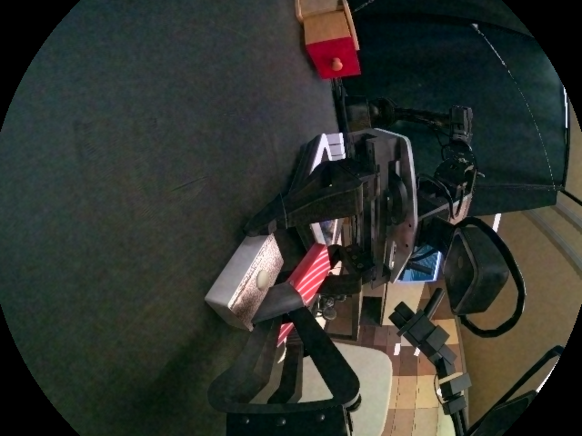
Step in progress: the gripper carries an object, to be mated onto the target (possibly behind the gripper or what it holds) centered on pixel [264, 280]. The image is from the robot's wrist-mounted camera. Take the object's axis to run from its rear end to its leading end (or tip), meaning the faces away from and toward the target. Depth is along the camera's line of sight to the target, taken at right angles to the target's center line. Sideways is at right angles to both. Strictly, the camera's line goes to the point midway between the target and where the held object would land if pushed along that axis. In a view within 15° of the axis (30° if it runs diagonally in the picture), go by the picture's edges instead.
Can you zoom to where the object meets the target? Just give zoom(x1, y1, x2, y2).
zoom(230, 210, 420, 400)
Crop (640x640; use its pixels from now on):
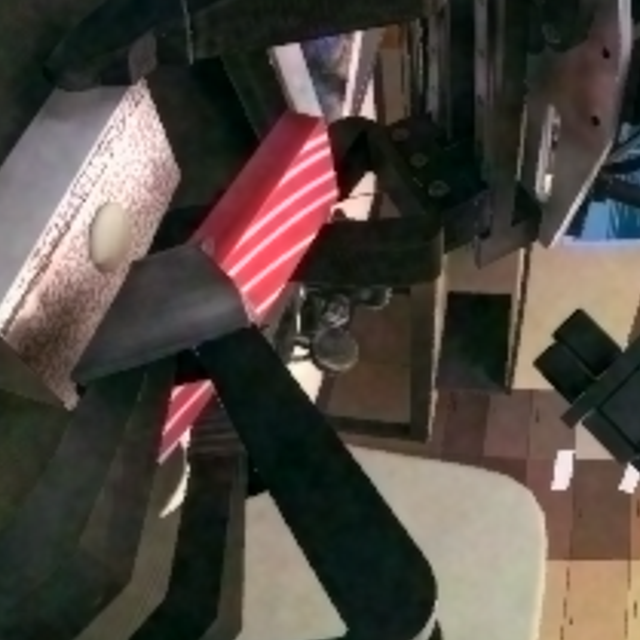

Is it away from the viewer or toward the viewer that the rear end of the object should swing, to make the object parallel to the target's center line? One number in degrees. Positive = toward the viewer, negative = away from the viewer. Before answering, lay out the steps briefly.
Leading end at (210, 271)
10 mm back along its center line: (252, 286)
If it were straight, that would be at (257, 277)
The difference has a component of 2.5 px toward the viewer
At about 1.58 px/mm, that's 2.5 / 1.58 = 1.6 mm
Its rear end leans asin(1.6 / 10) = 9° that way, so its leading end points away from the viewer
Final answer: -9

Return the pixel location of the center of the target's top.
(115, 238)

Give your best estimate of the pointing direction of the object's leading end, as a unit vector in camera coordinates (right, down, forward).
[-0.81, -0.10, 0.58]

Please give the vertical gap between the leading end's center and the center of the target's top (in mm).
22.0

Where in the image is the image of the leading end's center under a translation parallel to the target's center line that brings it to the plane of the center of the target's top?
(115, 258)
